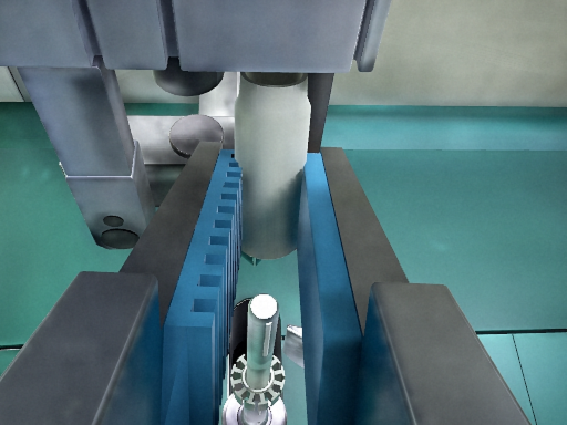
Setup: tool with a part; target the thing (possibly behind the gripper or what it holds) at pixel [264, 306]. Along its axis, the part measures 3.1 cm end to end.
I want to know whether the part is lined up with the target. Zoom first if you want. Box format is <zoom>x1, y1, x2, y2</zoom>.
<zoom>150, 80, 480, 410</zoom>
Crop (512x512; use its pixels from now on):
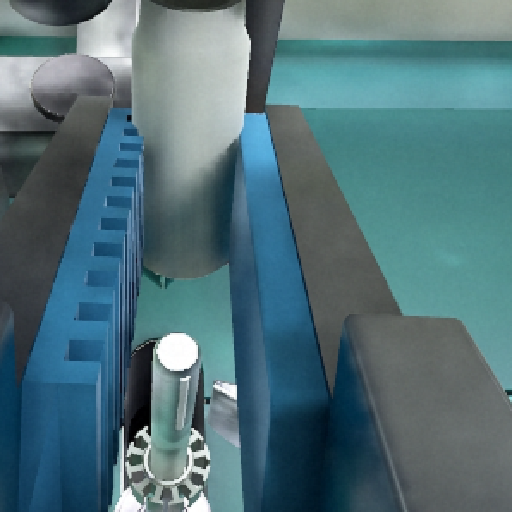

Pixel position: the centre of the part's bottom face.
(182, 248)

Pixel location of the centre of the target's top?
(177, 351)

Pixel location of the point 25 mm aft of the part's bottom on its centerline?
(190, 45)

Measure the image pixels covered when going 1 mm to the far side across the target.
6.3

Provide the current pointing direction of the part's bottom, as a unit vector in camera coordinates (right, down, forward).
[-0.05, 0.78, 0.62]

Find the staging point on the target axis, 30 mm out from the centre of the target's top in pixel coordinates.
(186, 253)

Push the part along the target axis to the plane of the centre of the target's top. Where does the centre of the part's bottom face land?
(173, 369)

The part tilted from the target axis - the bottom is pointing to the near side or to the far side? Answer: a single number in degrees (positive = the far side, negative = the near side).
-19

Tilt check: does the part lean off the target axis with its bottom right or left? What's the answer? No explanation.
Right

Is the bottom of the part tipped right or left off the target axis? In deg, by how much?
Right, 2°

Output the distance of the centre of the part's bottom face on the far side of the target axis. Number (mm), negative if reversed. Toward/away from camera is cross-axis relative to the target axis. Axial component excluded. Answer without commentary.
-2.9

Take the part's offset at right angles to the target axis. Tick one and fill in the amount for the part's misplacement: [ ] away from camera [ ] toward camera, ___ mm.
Toward camera, 2.9 mm
